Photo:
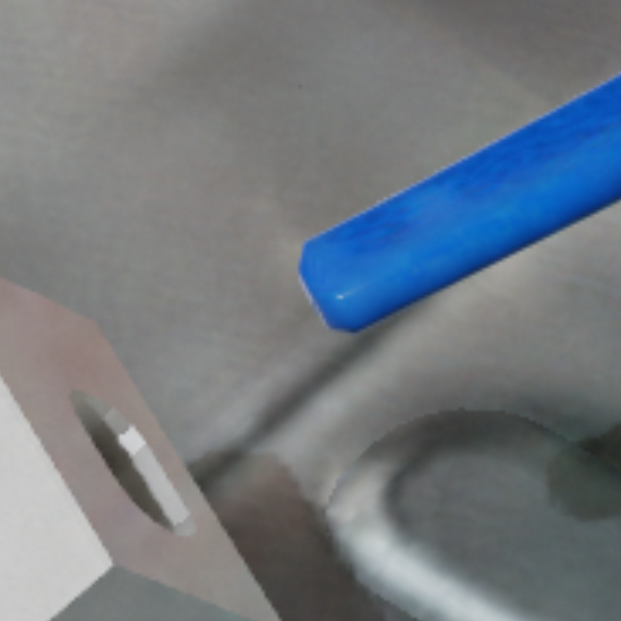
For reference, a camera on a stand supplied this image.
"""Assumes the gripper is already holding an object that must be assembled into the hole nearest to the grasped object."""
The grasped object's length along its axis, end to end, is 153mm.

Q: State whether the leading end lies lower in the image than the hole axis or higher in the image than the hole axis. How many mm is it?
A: 0.6 mm higher
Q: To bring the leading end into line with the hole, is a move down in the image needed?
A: Yes
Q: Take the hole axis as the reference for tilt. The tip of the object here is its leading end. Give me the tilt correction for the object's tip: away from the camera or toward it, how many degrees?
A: Away from the camera, 23°
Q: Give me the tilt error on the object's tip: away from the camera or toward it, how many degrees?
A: Toward the camera, 23°
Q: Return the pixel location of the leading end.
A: [313, 297]
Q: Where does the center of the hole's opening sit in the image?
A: [132, 463]
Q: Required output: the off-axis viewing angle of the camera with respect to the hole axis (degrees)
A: 74
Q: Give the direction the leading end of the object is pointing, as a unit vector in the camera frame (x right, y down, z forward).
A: [-0.86, 0.46, -0.20]
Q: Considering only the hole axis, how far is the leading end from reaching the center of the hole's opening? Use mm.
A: 21.0 mm
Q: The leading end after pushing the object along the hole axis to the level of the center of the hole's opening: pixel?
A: [126, 458]
